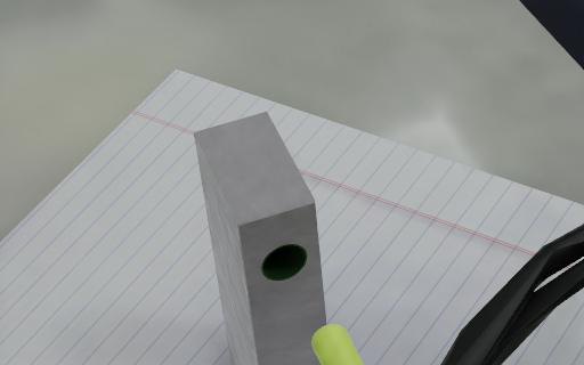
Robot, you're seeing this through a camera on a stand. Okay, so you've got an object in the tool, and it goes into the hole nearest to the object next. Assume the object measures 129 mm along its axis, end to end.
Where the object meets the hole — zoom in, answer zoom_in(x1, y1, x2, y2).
zoom_in(210, 165, 410, 365)
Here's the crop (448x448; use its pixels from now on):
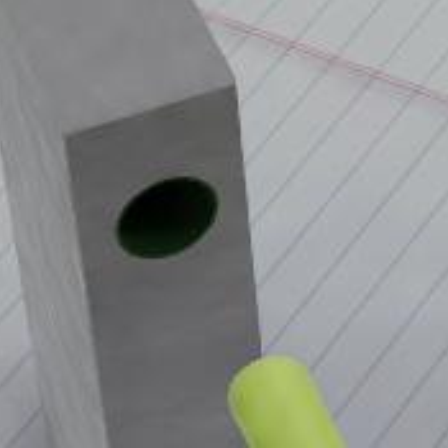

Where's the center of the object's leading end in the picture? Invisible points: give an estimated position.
[263, 379]

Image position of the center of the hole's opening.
[167, 218]

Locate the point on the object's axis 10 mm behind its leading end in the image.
[290, 433]

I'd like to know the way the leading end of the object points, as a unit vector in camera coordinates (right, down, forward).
[-0.32, -0.62, 0.72]

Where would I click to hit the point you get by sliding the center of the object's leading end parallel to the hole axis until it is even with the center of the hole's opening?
[170, 194]

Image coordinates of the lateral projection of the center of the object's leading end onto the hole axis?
[259, 402]

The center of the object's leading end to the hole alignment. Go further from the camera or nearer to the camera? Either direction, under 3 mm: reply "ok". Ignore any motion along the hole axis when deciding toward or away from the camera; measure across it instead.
further

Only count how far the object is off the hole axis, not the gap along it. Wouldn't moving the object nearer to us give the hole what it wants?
No

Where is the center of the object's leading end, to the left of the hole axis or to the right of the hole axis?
right

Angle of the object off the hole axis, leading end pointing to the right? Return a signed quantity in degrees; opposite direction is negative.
0.2
